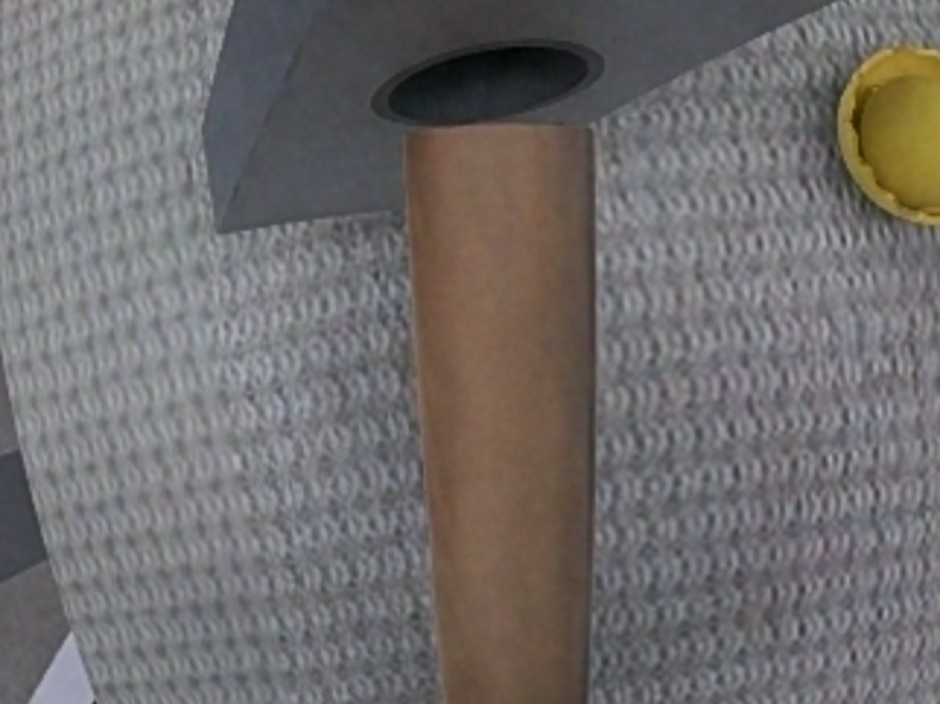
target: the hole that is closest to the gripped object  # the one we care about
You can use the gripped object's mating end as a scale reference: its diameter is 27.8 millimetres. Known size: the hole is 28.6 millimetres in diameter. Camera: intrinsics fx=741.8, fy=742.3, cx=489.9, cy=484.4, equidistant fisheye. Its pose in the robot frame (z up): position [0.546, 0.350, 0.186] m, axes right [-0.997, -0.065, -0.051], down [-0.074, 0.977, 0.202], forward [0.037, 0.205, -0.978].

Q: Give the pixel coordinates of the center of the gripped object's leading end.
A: [498, 130]
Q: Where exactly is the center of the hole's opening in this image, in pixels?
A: [488, 87]
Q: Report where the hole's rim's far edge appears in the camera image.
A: [494, 115]
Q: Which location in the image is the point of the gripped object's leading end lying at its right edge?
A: [593, 129]
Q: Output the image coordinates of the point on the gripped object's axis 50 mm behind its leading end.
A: [509, 450]
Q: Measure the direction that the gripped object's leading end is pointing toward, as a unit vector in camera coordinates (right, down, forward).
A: [-0.04, -0.92, -0.40]
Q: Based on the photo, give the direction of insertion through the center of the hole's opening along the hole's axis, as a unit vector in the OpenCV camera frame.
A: [-0.18, -0.97, -0.19]
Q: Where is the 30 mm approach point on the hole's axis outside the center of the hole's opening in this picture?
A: [528, 290]
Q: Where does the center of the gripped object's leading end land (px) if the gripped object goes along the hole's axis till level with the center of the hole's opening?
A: [491, 96]
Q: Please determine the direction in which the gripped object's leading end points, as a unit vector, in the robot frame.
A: [0.09, -0.97, 0.21]
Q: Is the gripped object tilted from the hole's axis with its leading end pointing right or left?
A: right
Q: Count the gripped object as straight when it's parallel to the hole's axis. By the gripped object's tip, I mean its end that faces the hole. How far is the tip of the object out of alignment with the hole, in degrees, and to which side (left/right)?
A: 8.7 degrees, right
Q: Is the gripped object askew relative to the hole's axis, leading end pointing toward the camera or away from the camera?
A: toward
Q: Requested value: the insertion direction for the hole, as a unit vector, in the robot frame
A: [0.24, -0.97, 0.00]
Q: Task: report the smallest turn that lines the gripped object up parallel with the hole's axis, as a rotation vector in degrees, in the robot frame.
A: [12, 3, 9]
